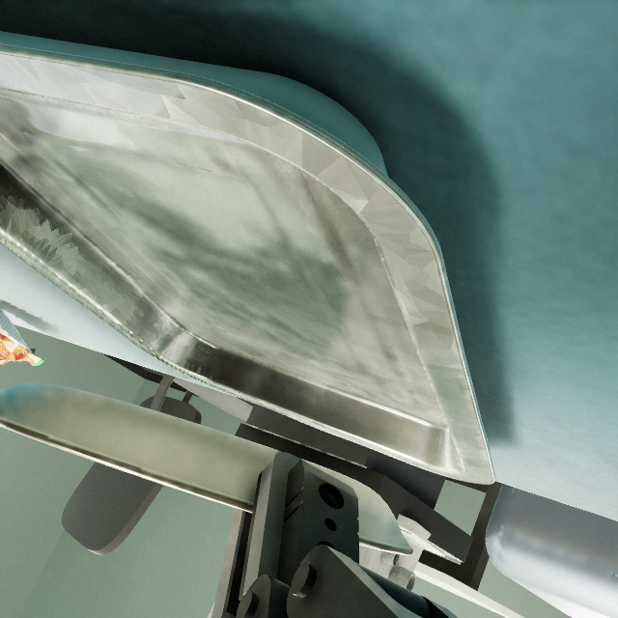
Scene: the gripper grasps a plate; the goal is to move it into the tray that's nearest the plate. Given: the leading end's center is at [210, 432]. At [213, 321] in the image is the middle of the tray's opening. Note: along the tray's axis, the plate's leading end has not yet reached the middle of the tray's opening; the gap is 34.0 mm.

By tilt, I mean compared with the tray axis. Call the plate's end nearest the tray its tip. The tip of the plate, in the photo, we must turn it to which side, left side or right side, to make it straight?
right
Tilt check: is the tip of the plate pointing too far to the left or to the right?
left
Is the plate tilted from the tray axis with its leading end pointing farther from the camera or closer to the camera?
closer
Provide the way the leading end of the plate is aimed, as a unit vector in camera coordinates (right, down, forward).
[0.29, -0.93, 0.24]
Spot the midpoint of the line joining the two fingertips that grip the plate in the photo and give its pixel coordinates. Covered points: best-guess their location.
[293, 513]
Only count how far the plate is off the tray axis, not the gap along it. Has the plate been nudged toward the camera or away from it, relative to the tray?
Toward it
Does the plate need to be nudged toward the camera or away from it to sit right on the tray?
Away from it
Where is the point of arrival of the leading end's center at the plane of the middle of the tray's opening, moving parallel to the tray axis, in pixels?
[257, 336]
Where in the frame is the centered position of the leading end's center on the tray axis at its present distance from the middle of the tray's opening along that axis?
[165, 413]
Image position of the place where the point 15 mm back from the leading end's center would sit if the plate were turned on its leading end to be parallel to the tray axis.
[187, 477]
